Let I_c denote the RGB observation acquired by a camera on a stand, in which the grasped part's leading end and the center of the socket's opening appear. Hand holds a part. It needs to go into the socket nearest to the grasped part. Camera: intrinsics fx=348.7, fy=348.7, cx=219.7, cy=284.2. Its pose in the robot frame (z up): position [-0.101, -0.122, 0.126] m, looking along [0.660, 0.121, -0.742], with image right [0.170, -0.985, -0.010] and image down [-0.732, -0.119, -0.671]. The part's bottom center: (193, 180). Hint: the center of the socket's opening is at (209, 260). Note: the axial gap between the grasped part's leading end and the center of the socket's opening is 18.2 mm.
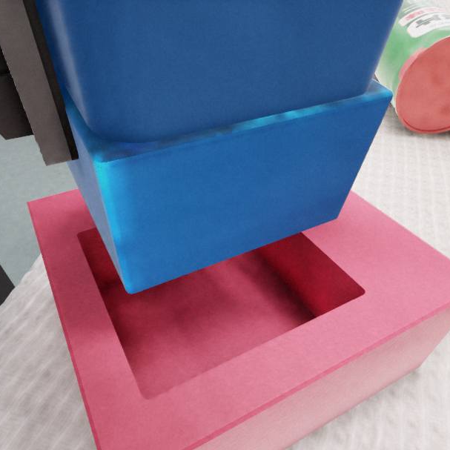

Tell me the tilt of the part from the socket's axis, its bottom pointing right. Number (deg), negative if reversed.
-4
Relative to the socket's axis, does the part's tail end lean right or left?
Right
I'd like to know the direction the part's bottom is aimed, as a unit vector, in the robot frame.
[0.08, 0.10, -0.99]
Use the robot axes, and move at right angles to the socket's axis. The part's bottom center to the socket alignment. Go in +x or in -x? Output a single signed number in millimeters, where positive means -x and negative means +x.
15.5
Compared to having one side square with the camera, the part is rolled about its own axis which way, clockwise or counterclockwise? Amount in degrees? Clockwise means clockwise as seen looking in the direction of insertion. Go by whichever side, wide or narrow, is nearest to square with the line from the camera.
Counterclockwise, 26 degrees
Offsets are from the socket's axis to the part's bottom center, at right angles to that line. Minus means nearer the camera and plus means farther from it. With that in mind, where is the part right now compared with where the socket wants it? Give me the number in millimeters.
+16.9 mm
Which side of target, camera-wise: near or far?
Far.
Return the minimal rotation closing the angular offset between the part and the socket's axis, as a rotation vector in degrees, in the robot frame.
[-6, 5, 0]
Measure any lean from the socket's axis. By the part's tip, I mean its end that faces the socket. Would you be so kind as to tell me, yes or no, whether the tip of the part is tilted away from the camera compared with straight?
Yes
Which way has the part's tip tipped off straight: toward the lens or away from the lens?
Away from the lens, by 6°.
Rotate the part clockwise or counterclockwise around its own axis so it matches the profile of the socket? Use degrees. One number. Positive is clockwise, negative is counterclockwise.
0
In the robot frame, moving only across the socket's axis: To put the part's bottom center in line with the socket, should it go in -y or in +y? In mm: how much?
-y, 7.4 mm
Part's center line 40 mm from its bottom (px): (194, 27)
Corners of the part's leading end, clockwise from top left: (59, 147), (232, 111), (340, 217), (128, 295)
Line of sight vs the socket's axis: 46 degrees
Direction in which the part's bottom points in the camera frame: [-0.07, 0.59, 0.80]
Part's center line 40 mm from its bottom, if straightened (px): (181, 21)
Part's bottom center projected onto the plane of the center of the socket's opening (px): (196, 227)
